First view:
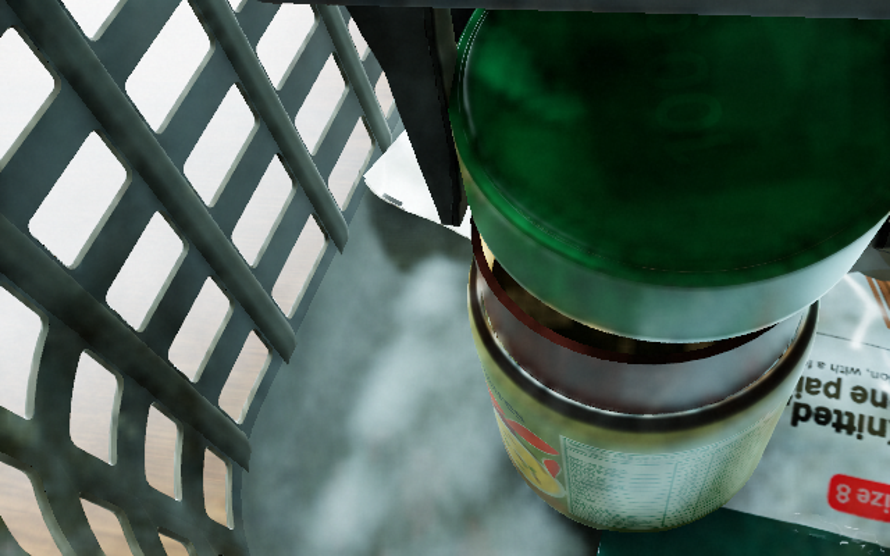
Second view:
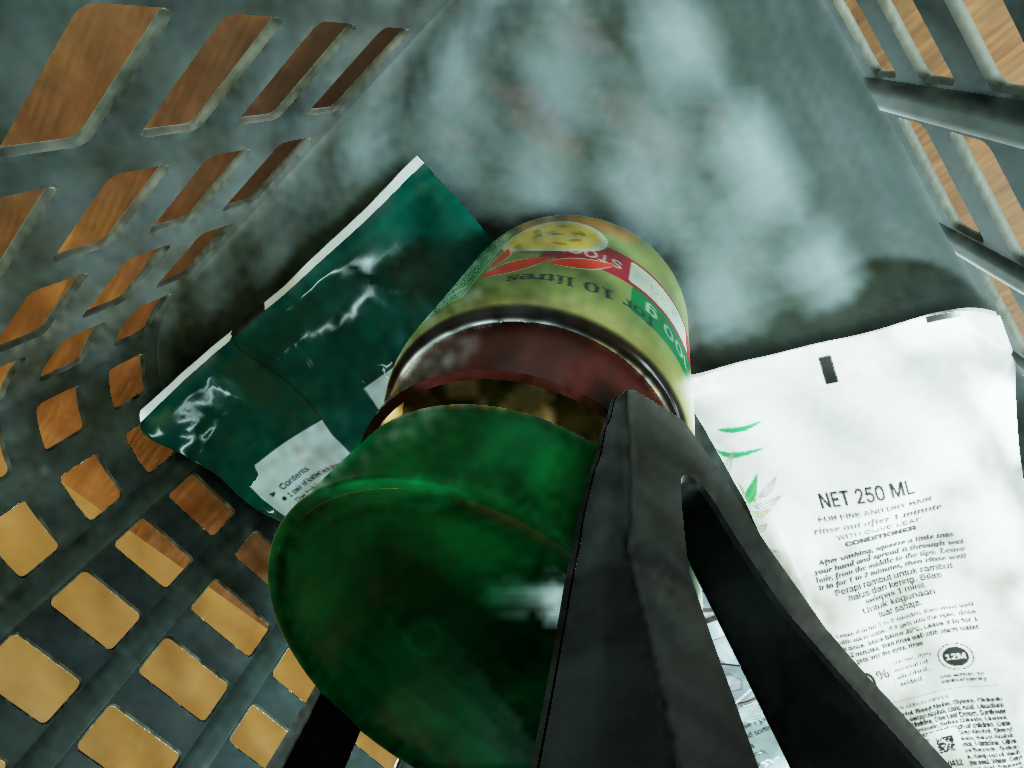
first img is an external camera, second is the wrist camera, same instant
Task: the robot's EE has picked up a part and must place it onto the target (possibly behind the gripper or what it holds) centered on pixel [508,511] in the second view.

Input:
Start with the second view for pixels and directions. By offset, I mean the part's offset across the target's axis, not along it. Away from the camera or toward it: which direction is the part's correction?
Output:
Toward the camera.
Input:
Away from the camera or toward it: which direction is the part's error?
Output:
Away from the camera.
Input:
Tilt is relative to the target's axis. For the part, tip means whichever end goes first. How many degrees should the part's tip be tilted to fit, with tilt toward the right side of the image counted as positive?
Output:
-8°
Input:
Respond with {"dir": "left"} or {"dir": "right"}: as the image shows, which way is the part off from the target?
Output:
{"dir": "right"}
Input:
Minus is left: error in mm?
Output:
2.6 mm
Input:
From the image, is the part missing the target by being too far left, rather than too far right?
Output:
No
